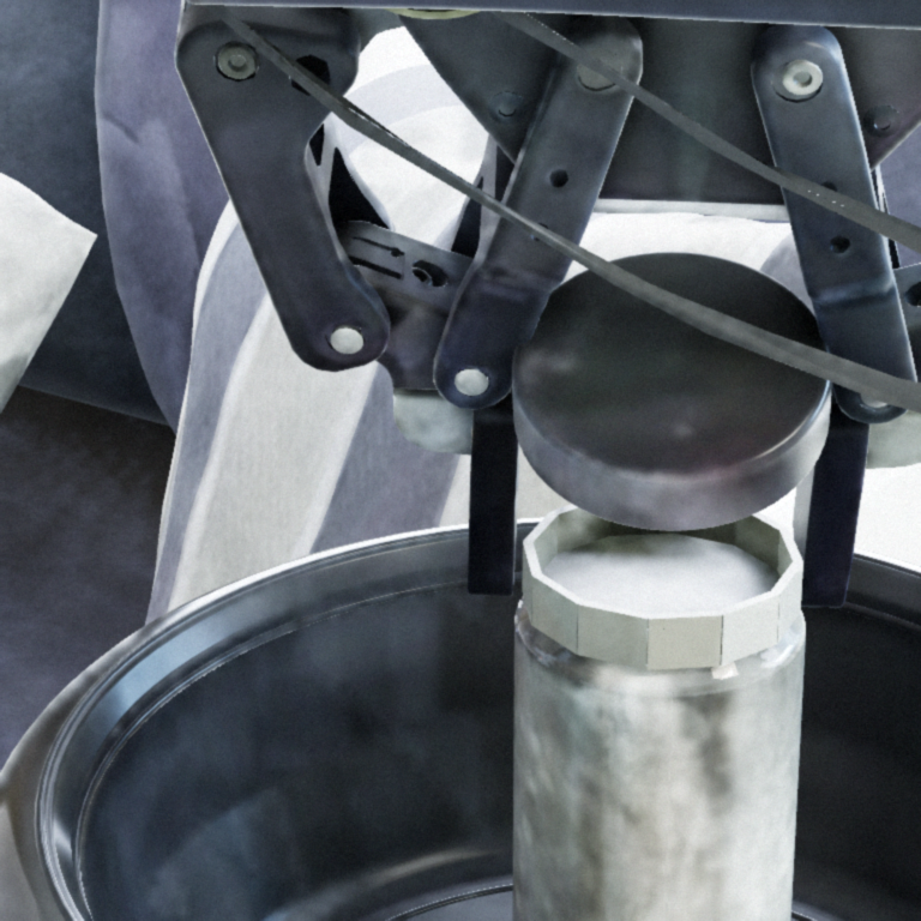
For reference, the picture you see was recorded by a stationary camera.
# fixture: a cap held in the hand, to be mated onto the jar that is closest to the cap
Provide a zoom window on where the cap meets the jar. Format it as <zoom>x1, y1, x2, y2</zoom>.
<zoom>350, 310, 890, 850</zoom>
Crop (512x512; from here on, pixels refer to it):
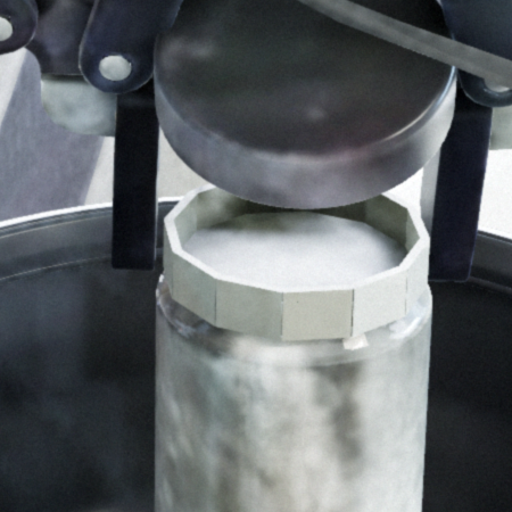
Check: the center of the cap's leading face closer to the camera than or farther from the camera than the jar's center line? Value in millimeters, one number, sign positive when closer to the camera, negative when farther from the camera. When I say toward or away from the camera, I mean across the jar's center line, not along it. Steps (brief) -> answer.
Lower end at (304, 97), jar at (296, 228)
Gap along the axis ≈ 12.9 mm
Pushed straight on, it lands at (301, 174)
Its miss has a component of 54.7 px farther from the camera
Scale that way ≈ 3.08 px/mm
Offset = 54.7 / 3.08 = 17.8 mm
So: -17.8
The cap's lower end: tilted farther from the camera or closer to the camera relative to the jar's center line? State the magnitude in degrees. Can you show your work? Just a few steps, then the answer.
If it were straight, the cap would be seen about 65° from end-on
It's seen about 43° from end-on
Its back end leans 65 - 43 = 22° closer to the camera, so its lower end points farther from the camera
So: Farther, 22°
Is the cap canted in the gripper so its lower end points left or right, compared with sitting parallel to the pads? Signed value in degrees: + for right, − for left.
3
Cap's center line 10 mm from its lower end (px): (305, 50)
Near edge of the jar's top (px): (293, 292)
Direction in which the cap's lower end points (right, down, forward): [0.04, 0.67, 0.74]
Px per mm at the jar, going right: 6.9
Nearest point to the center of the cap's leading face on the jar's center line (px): (298, 149)
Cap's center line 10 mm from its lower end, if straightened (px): (306, 35)
